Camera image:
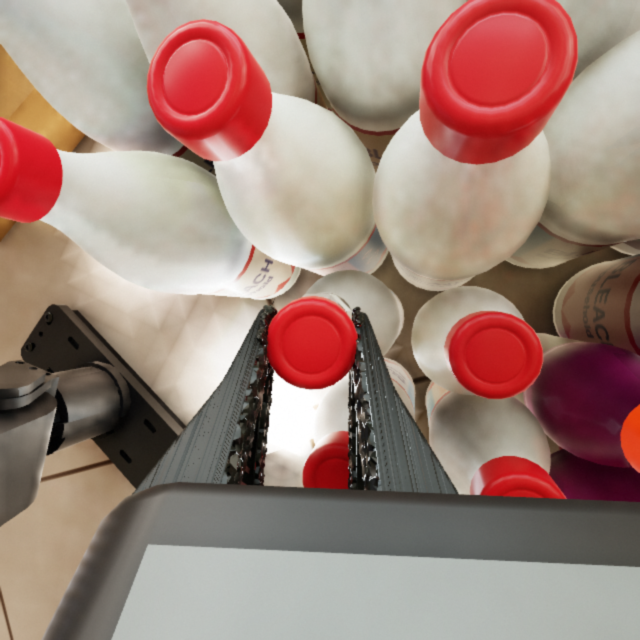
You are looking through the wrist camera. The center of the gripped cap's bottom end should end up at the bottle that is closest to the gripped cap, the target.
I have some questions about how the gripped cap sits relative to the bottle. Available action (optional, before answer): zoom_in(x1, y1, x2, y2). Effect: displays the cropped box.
zoom_in(240, 240, 410, 410)
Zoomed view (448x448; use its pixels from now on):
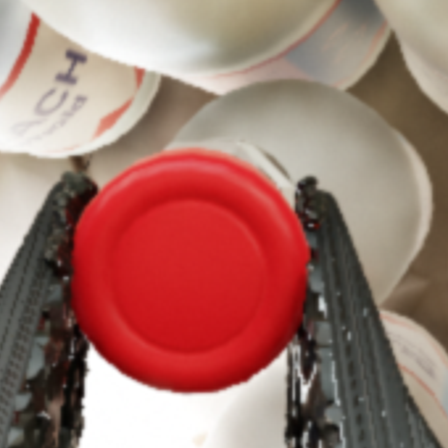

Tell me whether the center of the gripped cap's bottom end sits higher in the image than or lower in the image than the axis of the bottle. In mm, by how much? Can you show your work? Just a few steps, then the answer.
Leading end at (191,260), bottle at (203,221)
Gap along the axis ≈ 10.8 mm
Pushed straight on, it lands at (212,254)
Its miss has a component of 35.0 px down in the image
Scale that way ≈ 7.12 px/mm
Offset = 35.0 / 7.12 = 4.9 mm
Answer: 4.9 mm lower

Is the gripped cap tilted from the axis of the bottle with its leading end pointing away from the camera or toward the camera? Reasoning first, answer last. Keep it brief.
Leading end at (191,260)
10 mm back along its center line: (189,272)
If it were straight, that would be at (169,266)
The difference has a component of 18.4 px toward the camera
At about 8.0 px/mm, that's 18.4 / 8.0 = 2.3 mm
Its tail end leans asin(2.3 / 10) = 13° that way, so its leading end points away from the camera
Answer: away

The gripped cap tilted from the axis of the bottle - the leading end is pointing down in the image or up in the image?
up
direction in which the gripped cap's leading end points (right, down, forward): [0.00, -0.09, 1.00]
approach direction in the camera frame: [0.25, -0.02, 0.97]
